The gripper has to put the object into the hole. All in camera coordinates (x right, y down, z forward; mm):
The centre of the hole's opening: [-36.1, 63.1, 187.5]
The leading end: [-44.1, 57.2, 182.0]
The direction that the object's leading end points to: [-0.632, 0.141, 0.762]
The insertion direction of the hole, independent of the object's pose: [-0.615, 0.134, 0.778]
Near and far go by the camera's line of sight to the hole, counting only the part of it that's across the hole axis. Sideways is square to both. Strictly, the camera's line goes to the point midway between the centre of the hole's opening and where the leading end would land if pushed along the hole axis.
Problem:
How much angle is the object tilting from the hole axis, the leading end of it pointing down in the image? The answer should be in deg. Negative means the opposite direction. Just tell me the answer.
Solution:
+1

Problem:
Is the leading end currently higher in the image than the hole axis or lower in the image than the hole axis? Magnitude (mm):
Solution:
1.5 mm higher

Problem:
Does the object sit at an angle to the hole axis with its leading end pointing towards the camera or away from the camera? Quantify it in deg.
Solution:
1° towards

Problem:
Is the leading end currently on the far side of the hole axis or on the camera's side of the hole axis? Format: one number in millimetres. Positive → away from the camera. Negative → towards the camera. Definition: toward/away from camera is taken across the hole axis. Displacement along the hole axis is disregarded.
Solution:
-11.3
